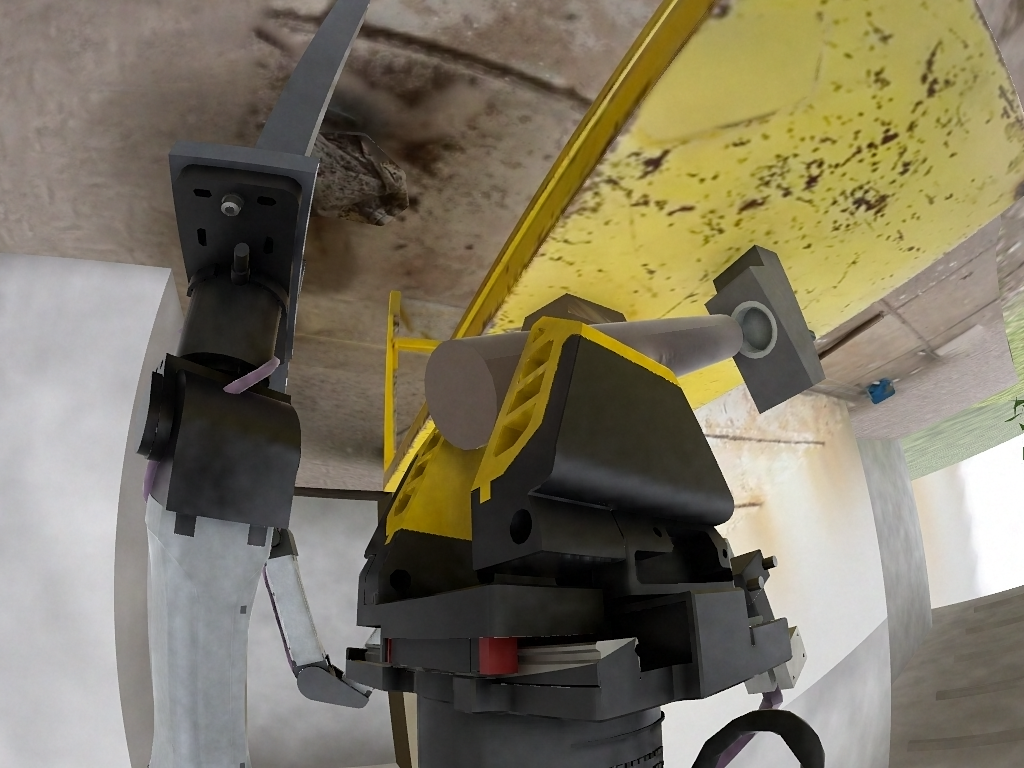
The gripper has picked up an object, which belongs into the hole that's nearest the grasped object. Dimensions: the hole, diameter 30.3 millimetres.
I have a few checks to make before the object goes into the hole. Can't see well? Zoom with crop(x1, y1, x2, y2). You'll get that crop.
crop(550, 220, 800, 470)
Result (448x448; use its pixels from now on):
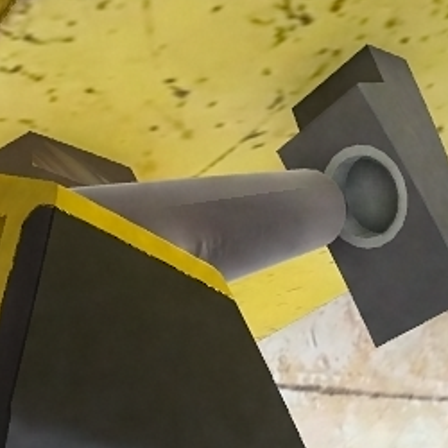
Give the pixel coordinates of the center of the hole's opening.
(363, 196)
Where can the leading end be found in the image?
(308, 209)
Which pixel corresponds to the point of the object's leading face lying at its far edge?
(272, 217)
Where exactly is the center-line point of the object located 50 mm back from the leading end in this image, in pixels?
(262, 219)
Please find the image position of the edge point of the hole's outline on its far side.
(330, 204)
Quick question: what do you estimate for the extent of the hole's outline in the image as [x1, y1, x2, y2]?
[329, 155, 398, 238]
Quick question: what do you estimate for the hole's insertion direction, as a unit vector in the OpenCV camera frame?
[0.86, -0.20, 0.47]
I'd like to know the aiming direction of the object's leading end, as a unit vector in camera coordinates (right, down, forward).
[0.69, -0.15, 0.71]
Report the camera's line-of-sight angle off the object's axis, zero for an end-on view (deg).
17.7 deg
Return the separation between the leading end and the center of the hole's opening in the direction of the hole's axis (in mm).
9 mm
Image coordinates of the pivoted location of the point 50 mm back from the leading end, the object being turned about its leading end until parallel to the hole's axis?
(225, 228)
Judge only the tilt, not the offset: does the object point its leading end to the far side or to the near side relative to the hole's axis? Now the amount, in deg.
Far side, 17.1 deg
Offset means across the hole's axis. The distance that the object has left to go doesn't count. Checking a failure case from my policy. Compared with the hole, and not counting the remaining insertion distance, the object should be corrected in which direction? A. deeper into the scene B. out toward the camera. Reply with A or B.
B
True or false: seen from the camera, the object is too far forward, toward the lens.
False
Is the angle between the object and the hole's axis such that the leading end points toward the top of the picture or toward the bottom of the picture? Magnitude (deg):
Down, 0.2 deg
